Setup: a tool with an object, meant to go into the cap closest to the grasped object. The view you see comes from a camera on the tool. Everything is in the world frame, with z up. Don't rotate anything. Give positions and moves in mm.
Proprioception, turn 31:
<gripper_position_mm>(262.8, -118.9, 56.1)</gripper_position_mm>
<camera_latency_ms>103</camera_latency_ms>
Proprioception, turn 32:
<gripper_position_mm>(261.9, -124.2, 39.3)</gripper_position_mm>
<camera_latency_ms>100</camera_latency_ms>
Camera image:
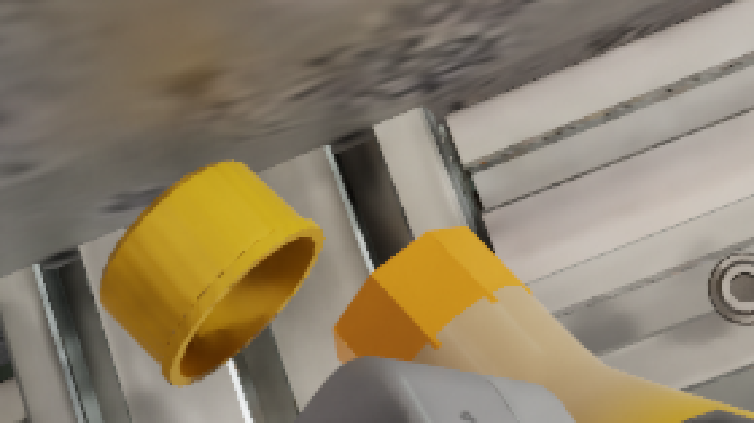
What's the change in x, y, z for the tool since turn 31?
(-0.9, -5.3, -16.8)

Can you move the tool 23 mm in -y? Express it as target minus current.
(0.0, -23.0, 0.0)
